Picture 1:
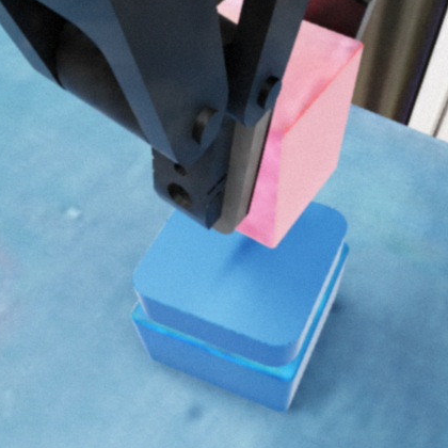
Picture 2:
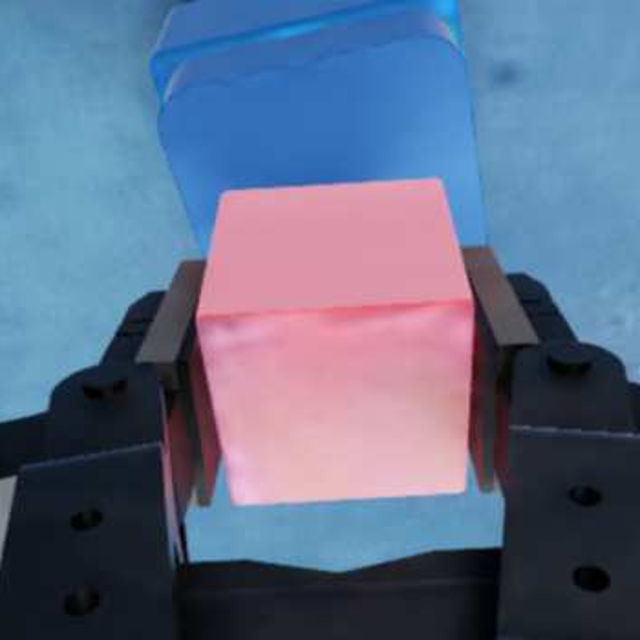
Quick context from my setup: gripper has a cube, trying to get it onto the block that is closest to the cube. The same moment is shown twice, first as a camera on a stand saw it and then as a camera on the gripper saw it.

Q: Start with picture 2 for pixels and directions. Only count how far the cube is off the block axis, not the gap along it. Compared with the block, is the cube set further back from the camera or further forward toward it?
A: Further forward
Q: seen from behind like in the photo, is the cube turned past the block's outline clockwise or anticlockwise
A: clockwise
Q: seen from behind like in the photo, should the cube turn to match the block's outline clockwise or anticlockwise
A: anticlockwise
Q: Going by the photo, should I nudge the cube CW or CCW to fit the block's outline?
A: Nudge it 9° CCW.
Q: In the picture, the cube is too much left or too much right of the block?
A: Too much left
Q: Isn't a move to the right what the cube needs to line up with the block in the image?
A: Yes
